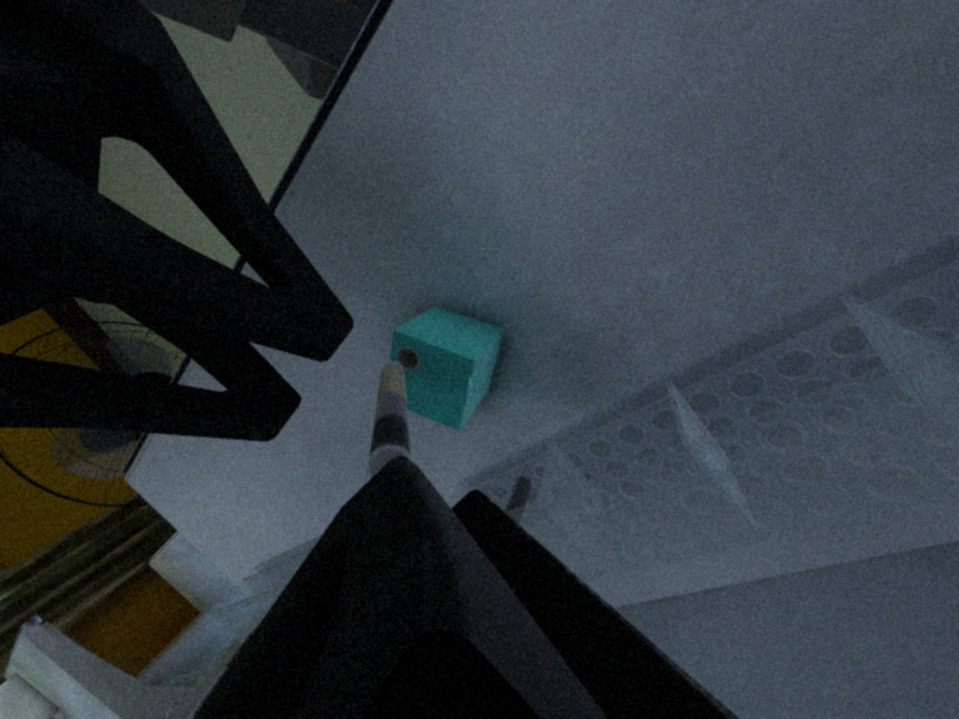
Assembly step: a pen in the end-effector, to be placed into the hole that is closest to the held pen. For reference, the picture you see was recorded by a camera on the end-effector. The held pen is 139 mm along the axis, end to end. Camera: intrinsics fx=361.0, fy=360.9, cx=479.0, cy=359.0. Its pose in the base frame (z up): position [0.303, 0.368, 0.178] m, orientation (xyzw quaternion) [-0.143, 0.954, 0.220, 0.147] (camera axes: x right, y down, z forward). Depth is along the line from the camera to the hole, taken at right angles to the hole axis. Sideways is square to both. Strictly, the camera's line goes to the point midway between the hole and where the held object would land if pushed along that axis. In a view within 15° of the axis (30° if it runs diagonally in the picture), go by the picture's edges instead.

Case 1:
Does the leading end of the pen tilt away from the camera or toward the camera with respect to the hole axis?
Away
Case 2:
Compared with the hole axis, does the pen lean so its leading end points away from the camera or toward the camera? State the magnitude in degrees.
Away, 32°
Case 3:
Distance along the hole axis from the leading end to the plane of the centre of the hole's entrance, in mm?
12.0 mm
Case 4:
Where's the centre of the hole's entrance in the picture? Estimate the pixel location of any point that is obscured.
(407, 358)
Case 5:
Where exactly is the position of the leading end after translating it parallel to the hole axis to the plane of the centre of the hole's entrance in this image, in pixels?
(406, 359)
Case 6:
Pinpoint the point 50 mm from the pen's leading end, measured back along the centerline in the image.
(391, 413)
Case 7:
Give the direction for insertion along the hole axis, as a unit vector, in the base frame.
[0.00, 0.00, -1.00]
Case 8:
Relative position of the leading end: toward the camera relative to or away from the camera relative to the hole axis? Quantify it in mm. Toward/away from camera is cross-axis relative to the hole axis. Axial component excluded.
Away, 0.7 mm
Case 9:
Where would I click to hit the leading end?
(392, 369)
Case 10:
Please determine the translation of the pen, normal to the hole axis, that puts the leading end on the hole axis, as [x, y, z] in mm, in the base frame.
[-0.5, -0.5, 0.0]
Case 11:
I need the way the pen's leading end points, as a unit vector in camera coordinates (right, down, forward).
[-0.22, -0.25, 0.94]
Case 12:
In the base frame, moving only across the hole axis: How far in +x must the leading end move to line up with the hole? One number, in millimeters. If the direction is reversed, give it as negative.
-0.5
